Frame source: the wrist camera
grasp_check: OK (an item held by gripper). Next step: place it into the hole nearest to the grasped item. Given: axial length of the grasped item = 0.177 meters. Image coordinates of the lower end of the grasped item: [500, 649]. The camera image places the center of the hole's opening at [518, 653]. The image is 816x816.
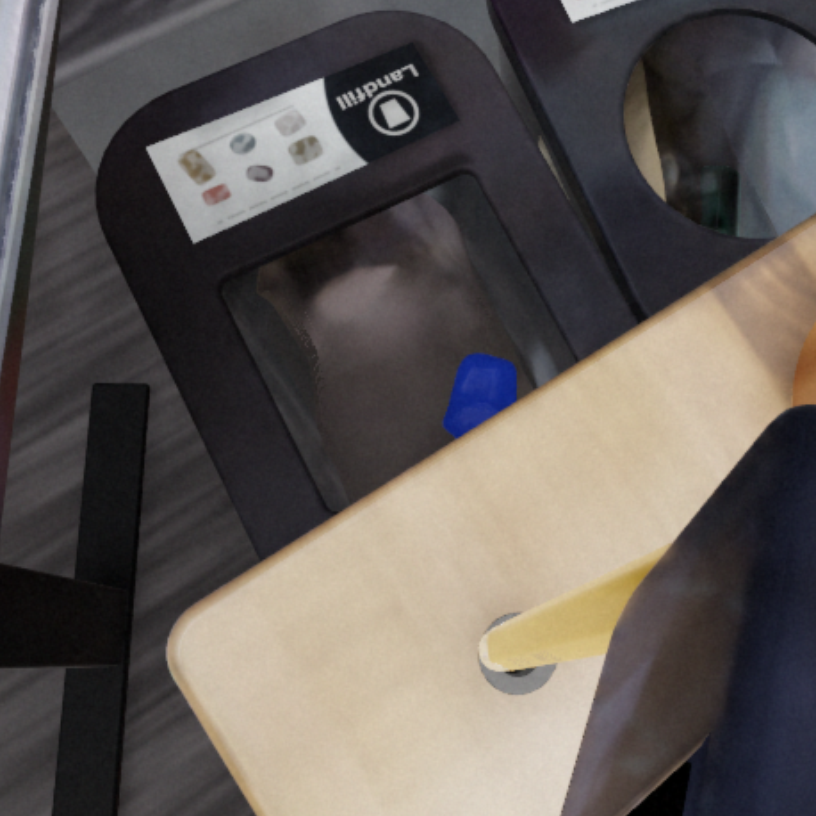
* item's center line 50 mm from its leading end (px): [552, 631]
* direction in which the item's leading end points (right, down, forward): [-0.26, 0.28, 0.92]

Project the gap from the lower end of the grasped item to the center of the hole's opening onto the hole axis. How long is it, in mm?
Unclear when looking along the axis: about 15 to 39 mm. A side view would settle it.
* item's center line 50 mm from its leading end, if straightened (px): [509, 650]
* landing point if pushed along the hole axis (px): [496, 648]

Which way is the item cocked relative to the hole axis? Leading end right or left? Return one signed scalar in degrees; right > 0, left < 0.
-6.4

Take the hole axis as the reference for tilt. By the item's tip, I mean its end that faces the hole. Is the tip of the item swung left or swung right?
It's swung left.

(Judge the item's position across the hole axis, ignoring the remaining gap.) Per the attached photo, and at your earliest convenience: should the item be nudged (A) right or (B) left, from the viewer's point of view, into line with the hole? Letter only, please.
A

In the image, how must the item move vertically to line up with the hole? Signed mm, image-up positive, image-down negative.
-1.0 mm

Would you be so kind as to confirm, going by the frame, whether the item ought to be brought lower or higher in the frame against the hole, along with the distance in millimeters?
Lower, 1.0 mm

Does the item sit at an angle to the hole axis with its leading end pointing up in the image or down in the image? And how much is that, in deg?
down, 2.7°
